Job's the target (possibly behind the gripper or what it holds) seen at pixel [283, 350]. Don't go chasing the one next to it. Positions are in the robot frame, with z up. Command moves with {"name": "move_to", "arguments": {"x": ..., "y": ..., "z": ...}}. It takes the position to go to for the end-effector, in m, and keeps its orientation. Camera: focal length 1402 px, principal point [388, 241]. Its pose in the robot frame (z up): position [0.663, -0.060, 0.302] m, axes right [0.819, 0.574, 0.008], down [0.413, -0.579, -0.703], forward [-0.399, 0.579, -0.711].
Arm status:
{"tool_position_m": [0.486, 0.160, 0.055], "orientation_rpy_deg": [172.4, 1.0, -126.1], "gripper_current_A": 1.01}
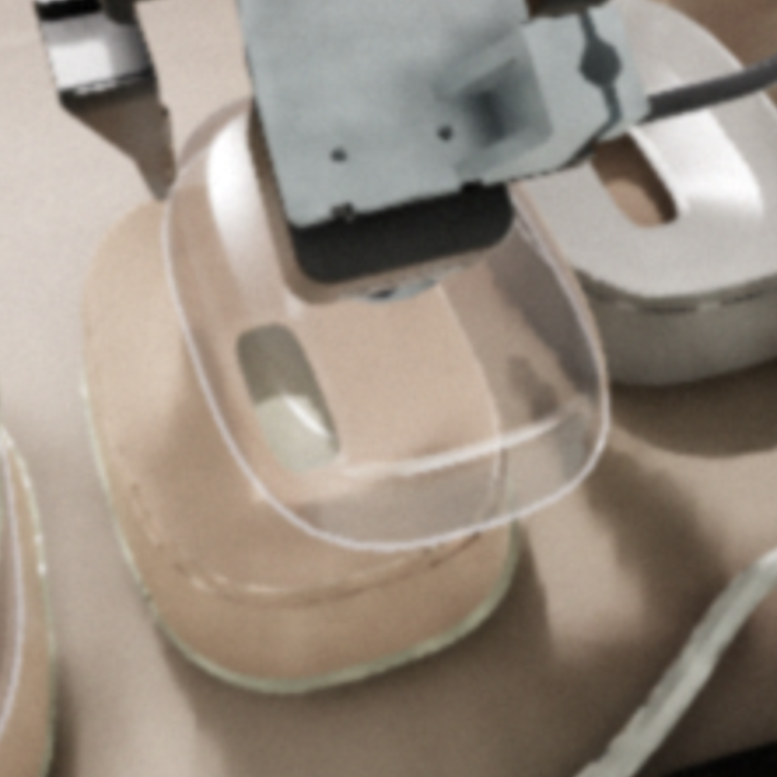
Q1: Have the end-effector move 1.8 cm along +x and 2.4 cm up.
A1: {"name": "move_to", "arguments": {"x": 0.504, "y": 0.160, "z": 0.079}}
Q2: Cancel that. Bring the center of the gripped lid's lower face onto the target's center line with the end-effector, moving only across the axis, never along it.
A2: {"name": "move_to", "arguments": {"x": 0.472, "y": 0.140, "z": 0.055}}
